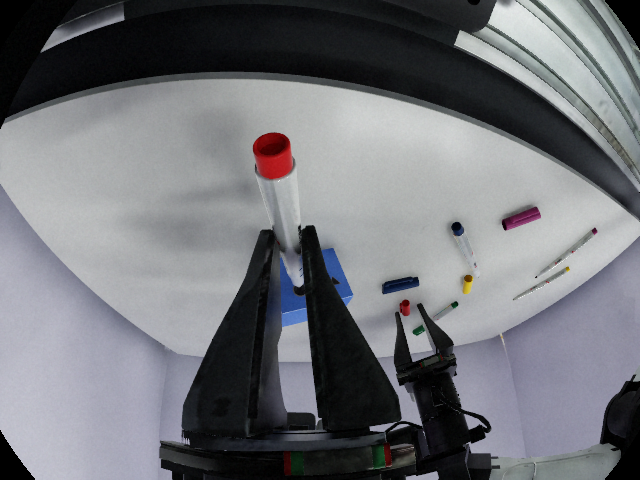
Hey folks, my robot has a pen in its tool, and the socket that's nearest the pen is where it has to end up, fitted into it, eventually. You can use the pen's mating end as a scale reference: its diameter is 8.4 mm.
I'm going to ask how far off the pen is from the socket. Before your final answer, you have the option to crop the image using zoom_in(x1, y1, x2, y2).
zoom_in(260, 220, 360, 320)
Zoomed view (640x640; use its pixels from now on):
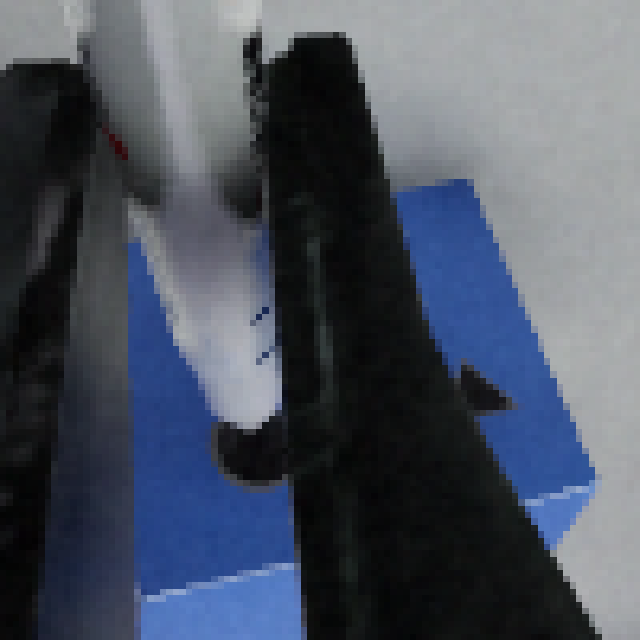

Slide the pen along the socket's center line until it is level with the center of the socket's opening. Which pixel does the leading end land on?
x=249, y=434

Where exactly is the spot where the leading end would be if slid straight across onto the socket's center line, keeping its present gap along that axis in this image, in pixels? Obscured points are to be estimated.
x=259, y=437

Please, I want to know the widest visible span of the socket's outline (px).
81

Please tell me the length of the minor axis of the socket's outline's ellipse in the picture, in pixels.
72

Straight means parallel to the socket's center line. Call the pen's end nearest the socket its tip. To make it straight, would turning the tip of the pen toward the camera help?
Yes

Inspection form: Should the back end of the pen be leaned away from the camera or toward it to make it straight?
The back end should be leaned 14.1° away from the camera.

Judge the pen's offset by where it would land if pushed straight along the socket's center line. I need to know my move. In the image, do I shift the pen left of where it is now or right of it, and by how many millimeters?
Right of it, 1.1 mm

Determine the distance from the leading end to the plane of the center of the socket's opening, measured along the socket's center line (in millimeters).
2.6

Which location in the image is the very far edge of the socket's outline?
x=265, y=412

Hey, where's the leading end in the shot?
x=251, y=424

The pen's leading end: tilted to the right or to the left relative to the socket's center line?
Right

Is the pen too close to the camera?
No.

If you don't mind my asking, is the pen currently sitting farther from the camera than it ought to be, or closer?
farther

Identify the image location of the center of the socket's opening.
x=256, y=447

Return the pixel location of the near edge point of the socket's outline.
x=247, y=482
